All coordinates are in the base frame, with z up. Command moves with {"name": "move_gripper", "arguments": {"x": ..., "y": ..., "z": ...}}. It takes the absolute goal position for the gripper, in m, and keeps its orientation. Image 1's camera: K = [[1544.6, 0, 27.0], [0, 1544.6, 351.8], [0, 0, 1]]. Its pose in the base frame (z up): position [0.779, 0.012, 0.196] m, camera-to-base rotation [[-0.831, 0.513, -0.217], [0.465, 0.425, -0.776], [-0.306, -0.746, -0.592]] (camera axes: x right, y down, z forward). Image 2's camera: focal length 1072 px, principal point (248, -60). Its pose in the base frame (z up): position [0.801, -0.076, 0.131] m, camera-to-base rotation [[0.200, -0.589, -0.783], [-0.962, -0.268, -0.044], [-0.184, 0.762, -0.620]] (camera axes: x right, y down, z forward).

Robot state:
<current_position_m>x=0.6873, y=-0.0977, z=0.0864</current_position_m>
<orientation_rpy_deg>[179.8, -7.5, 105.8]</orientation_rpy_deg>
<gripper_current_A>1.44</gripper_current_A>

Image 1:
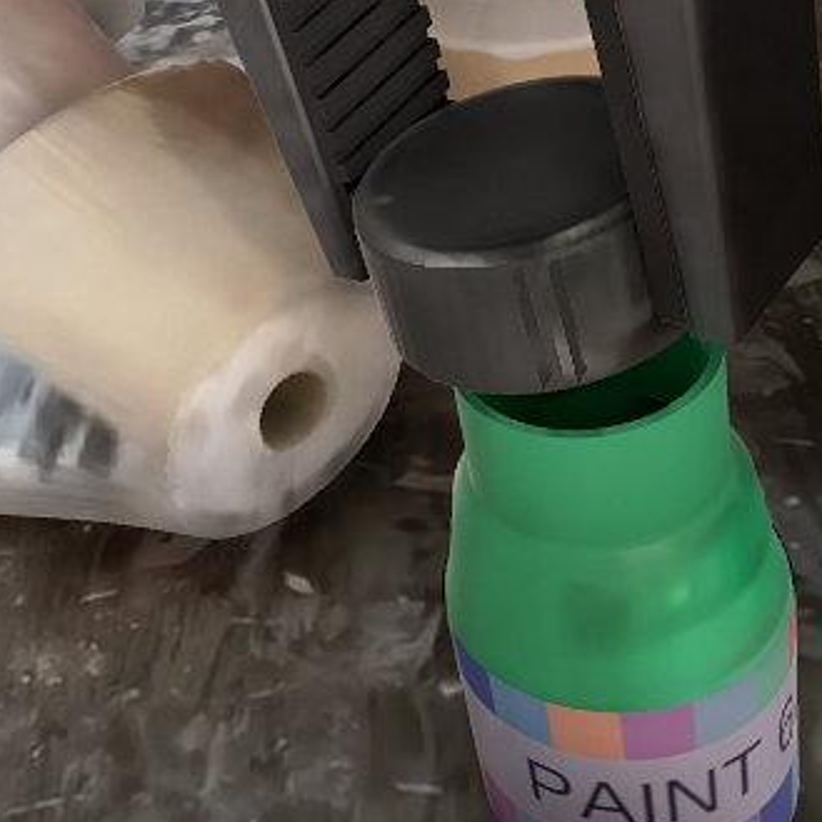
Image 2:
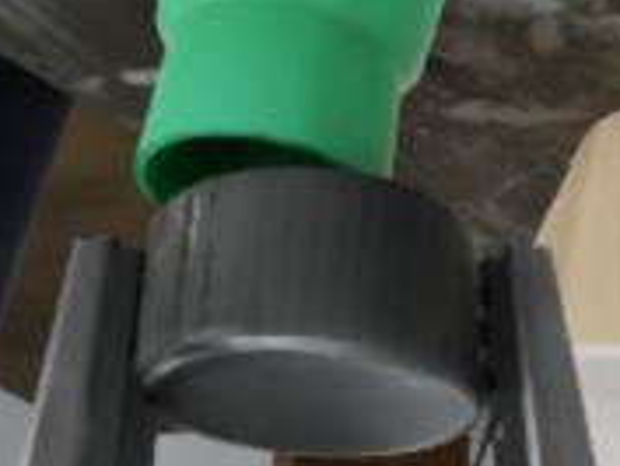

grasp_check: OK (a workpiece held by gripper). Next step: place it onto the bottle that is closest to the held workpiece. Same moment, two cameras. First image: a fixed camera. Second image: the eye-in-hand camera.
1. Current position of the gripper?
x=0.6873, y=-0.0977, z=0.0864
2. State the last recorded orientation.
[179.8, -7.5, 105.8]
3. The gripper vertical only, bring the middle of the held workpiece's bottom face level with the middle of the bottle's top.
{"name": "move_gripper", "arguments": {"x": 0.6873, "y": -0.0977, "z": 0.0836}}
